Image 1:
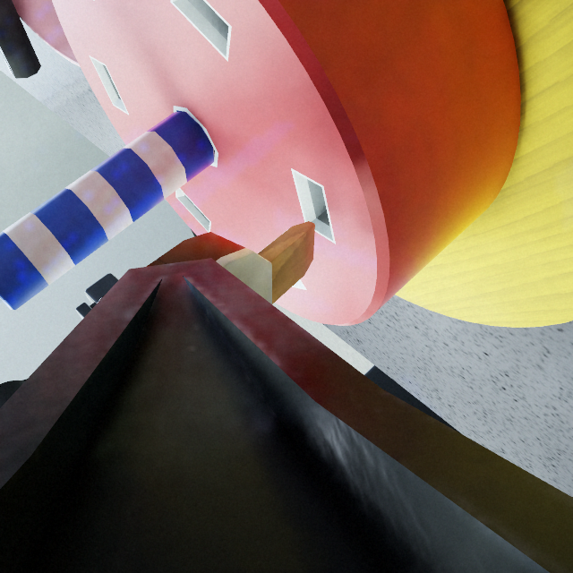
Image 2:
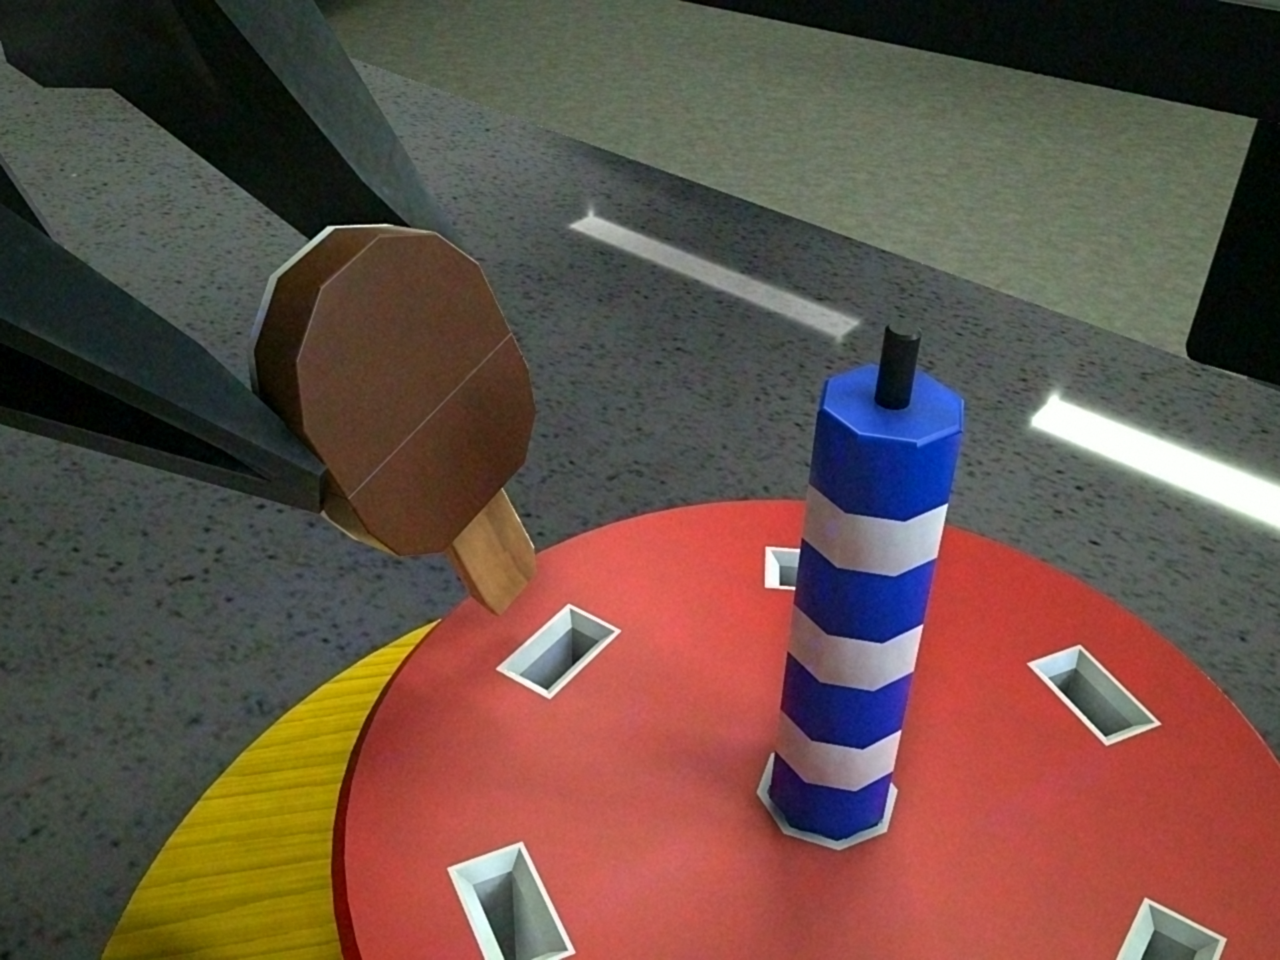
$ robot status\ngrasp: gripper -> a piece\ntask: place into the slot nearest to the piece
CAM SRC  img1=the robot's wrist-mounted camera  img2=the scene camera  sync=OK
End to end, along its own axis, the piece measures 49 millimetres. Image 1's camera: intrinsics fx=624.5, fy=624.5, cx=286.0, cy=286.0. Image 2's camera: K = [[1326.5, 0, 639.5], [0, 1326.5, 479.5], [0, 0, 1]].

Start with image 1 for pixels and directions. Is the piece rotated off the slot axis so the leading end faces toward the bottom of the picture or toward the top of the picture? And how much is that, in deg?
0 degrees
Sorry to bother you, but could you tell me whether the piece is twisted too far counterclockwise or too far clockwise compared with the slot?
Clockwise
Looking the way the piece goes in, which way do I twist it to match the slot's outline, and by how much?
Counterclockwise, 3°
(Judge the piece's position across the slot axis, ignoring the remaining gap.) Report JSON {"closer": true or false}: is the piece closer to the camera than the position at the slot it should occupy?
{"closer": true}
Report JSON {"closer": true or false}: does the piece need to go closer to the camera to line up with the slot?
{"closer": false}
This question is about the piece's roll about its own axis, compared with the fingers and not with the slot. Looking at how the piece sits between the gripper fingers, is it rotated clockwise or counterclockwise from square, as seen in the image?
Clockwise
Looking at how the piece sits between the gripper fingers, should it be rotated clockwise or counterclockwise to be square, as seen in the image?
Counterclockwise
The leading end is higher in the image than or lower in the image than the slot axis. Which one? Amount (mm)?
Lower, 4.1 mm
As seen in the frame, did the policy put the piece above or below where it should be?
Below
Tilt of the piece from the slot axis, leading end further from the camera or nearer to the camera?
Further
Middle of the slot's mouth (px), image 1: (313, 207)
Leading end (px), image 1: (311, 240)
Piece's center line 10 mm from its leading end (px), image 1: (275, 270)
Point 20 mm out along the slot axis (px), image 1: (228, 276)
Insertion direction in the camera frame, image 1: [0.72, -0.61, 0.32]
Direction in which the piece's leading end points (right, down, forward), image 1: [0.58, -0.52, 0.62]
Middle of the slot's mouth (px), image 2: (559, 649)
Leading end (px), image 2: (515, 593)
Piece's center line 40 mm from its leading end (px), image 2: (365, 329)
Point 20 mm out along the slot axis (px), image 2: (558, 517)
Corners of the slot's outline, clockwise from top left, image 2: (508, 667), (570, 612), (609, 631), (548, 689)
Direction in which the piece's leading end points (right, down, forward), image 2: [0.31, 0.70, 0.64]
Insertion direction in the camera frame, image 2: [-0.03, 0.80, 0.60]
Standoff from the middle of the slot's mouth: 6.2 mm
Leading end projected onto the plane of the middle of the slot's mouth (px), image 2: (516, 632)
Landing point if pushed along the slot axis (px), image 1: (337, 218)
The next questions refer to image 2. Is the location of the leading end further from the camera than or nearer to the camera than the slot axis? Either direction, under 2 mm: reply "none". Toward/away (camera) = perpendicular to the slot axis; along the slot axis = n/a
Further
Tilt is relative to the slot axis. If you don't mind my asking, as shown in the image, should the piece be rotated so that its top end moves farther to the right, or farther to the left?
Its top end should move 20° farther to the right.
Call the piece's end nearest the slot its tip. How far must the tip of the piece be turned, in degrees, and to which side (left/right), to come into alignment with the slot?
20 degrees, left
